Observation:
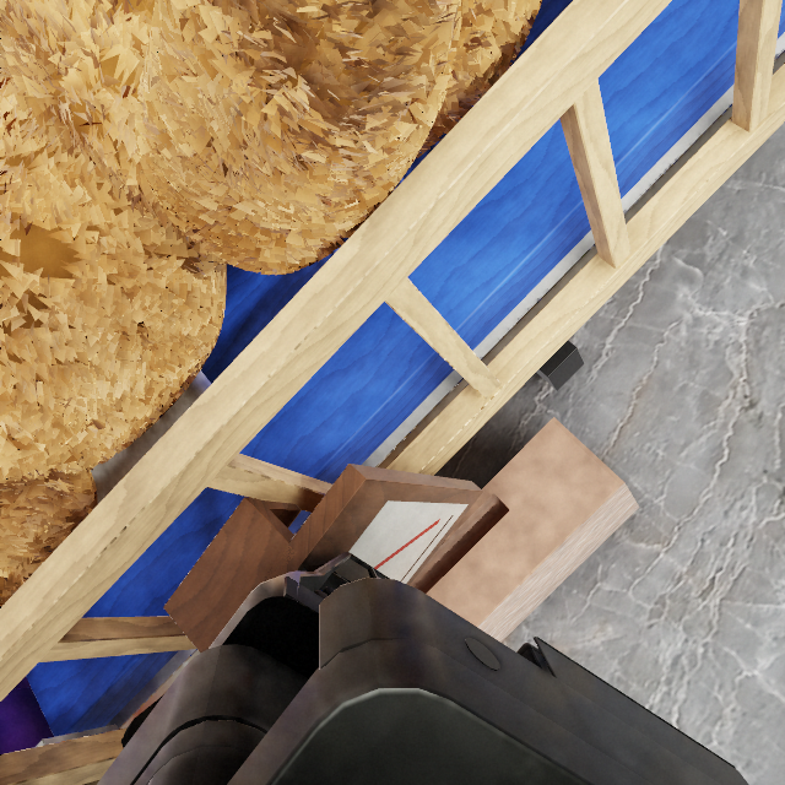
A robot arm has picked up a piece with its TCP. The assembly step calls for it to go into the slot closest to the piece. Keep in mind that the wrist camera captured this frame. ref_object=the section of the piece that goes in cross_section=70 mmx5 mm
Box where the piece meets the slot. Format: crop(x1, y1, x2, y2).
crop(250, 405, 630, 785)
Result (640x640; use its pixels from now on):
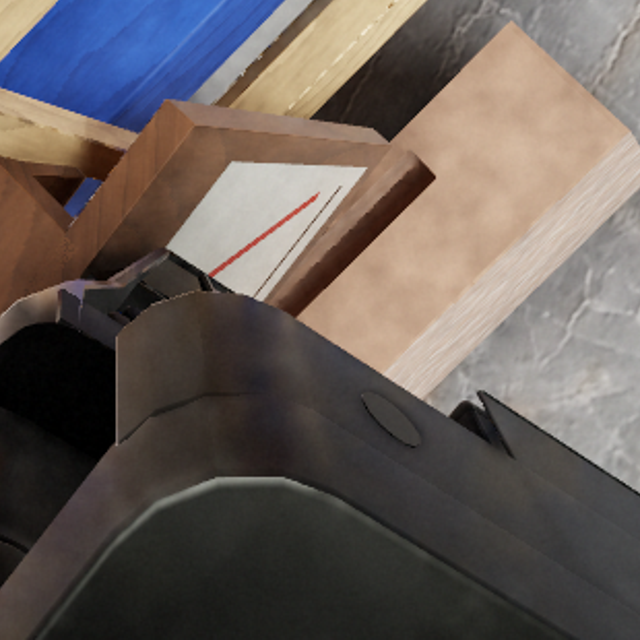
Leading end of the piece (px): [263, 288]
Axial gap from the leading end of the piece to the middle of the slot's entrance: 5.7 mm
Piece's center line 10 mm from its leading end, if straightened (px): [242, 286]

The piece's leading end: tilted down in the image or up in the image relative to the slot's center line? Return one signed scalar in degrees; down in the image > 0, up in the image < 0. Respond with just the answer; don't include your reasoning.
-6

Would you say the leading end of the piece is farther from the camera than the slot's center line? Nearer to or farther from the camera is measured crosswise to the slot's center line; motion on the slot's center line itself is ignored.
Yes

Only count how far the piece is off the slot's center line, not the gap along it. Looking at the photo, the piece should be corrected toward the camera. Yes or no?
Yes
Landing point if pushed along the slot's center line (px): [274, 289]

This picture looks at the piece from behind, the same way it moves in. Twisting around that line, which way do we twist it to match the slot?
Clockwise.
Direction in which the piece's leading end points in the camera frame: [0.38, 0.15, 0.91]
